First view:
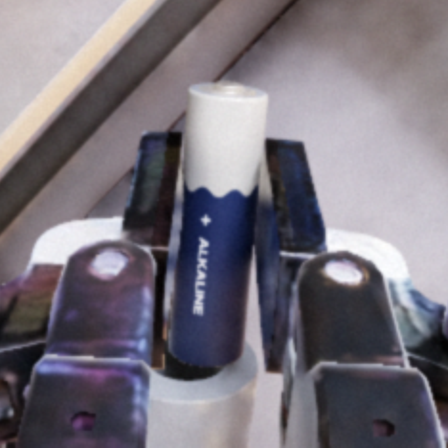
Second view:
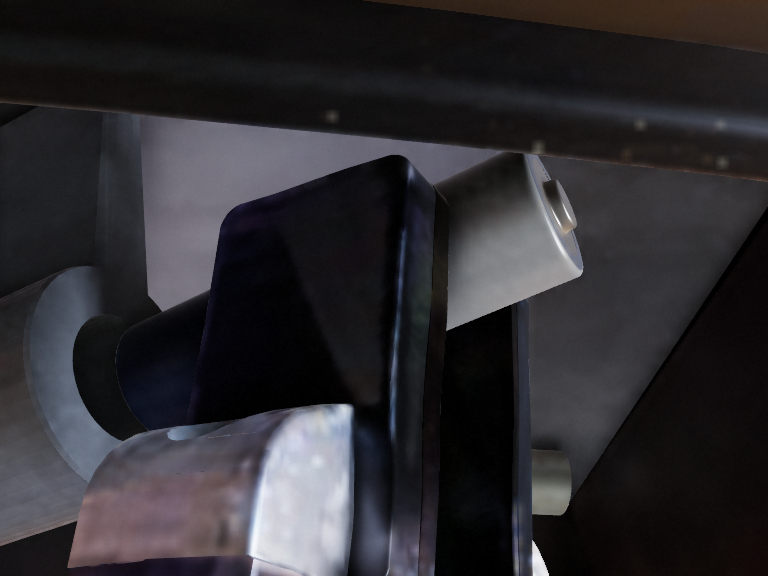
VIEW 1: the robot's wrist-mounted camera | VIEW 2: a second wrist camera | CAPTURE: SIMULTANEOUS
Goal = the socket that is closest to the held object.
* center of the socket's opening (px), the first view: (186, 357)
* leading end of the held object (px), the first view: (206, 349)
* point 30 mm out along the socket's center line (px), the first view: (199, 206)
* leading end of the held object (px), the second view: (156, 382)
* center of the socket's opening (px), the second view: (122, 377)
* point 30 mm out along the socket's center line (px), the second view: (352, 287)
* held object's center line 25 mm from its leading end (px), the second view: (342, 301)
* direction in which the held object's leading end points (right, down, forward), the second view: [-0.87, 0.38, 0.33]
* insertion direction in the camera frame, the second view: [-0.87, 0.34, 0.35]
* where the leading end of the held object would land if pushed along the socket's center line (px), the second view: (143, 387)
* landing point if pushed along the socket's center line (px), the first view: (205, 358)
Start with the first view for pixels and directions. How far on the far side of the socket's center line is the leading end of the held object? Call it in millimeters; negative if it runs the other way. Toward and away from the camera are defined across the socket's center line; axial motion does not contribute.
0
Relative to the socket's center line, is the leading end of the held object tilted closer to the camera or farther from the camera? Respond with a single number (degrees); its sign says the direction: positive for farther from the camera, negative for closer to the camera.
-3
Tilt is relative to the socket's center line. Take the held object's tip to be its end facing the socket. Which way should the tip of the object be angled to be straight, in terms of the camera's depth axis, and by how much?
Away from the camera, 3°
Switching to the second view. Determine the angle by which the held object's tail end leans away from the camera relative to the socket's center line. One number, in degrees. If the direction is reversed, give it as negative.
1
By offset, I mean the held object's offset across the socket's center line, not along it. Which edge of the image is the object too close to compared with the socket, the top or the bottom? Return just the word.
bottom
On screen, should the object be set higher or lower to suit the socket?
higher
